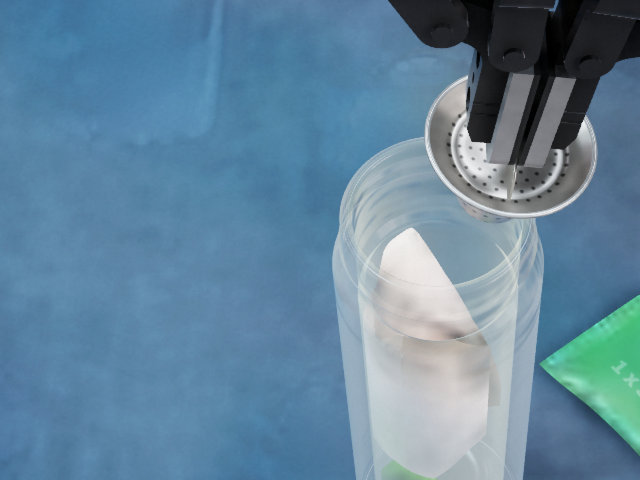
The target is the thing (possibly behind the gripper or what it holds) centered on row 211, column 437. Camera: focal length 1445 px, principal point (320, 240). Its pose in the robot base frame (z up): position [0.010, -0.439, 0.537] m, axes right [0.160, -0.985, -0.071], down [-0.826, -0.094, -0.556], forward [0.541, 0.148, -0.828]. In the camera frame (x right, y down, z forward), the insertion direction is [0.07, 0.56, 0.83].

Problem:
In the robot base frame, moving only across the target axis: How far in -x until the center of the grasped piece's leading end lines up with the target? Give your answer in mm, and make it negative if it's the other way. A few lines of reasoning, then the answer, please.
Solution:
Move right ≈ -15.1 mm, along [0.09, -1.00, 0.00]
Move away from the camera ≈ -3.5 mm, along [1.00, 0.09, 0.00]
x: -15.1 × 0.09 + -3.5 × 1.0 = -4.9 mm
So: 4.9
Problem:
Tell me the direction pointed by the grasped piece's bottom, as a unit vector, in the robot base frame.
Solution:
[0.06, 0.18, -0.98]
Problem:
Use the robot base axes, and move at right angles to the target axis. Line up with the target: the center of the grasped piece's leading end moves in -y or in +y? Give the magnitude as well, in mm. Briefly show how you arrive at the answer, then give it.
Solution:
Move right ≈ -15.1 mm, along [0.09, -1.00, 0.00]
Move away from the camera ≈ -3.5 mm, along [1.00, 0.09, 0.00]
y: -15.1 × -1.0 + -3.5 × 0.09 = 14.8 mm
So: +y, 14.8 mm
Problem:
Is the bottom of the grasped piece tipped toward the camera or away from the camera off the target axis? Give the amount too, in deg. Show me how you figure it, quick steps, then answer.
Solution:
Bottom at (491, 192)
10 mm back along its center line: (498, 174)
If it were straight, that would be at (492, 171)
The difference has a component of 2.4 px toward the camera
At about 2.93 px/mm, that's 2.4 / 2.93 = 0.8 mm
Its back end leans asin(0.8 / 10) = 5° that way, so its bottom points away from the camera
So: away, 5°
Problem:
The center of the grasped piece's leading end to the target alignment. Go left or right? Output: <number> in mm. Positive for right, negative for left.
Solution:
-15.1
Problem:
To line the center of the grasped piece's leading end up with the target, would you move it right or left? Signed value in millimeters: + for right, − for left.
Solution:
-15.1
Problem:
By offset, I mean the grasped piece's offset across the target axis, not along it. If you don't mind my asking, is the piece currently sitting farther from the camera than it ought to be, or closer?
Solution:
farther
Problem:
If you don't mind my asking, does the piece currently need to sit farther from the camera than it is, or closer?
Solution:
closer
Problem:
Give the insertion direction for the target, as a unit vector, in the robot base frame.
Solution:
[0.00, 0.00, -1.00]
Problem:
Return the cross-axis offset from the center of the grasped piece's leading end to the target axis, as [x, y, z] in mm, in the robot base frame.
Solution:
[-4.9, 14.7, 0.0]
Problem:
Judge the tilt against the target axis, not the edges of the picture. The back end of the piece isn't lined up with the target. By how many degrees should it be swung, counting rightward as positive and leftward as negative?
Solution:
-10°
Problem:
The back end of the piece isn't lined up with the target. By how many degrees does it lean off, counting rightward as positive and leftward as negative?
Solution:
+10°
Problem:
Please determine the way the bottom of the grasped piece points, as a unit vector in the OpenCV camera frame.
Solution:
[-0.10, 0.48, 0.87]
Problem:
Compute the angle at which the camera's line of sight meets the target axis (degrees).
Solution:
35°
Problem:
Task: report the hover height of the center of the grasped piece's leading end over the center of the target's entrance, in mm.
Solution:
4.9 mm
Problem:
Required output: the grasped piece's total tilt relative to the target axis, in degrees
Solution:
11°
